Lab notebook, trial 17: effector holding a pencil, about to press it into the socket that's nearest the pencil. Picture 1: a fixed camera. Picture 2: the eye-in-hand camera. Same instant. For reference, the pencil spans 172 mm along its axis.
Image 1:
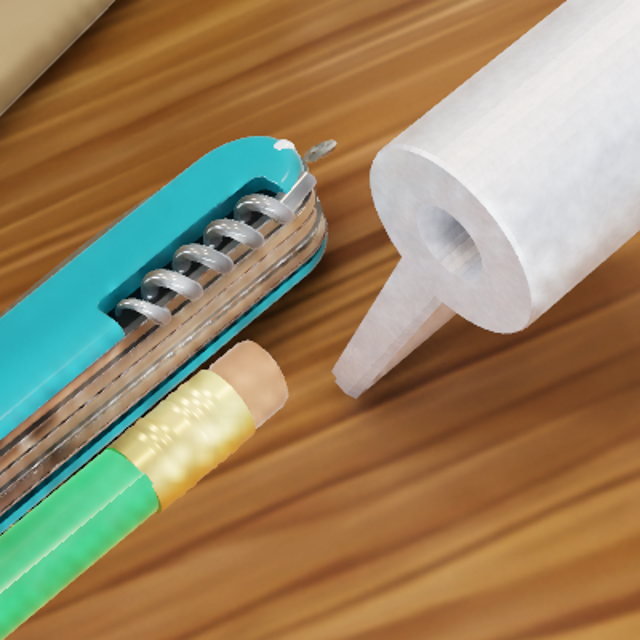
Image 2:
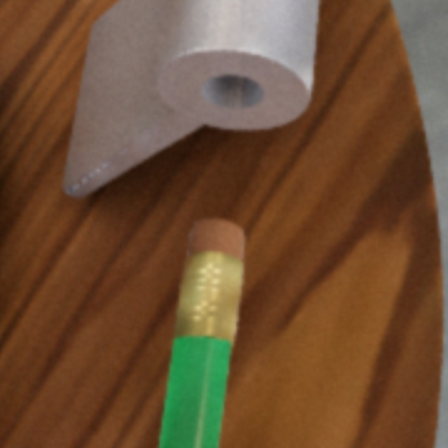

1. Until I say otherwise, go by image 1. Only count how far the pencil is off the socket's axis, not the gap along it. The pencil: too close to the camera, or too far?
Too close
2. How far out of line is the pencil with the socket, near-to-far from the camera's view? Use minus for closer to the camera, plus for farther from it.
-3.1 mm
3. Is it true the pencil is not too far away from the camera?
Yes
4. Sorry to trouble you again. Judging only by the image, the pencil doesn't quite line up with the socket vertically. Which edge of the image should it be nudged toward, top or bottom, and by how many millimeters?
Bottom, 2.0 mm
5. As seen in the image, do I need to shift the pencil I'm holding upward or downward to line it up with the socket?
downward
